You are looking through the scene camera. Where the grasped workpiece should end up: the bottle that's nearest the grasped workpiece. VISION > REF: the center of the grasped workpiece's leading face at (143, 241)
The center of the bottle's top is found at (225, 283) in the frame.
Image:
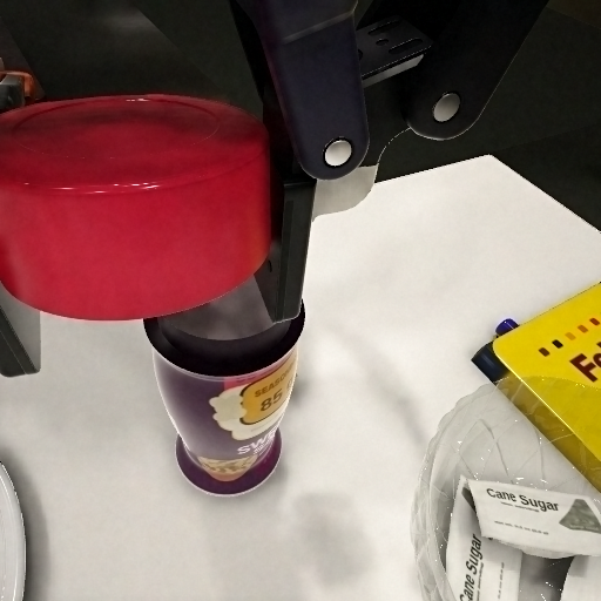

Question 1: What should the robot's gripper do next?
Tilt the grasped workpiece's rear end 11.1° to the near side, pivoting on its bottom. Shift the grasped workpiece 17.9 mm right and 24.5 mm to the far side. Then slide it straight on.
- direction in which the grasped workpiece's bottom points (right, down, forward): [-0.04, 0.80, 0.60]
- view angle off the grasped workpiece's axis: 61.3°
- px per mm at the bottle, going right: 3.4
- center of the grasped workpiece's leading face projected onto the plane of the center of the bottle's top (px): (165, 357)
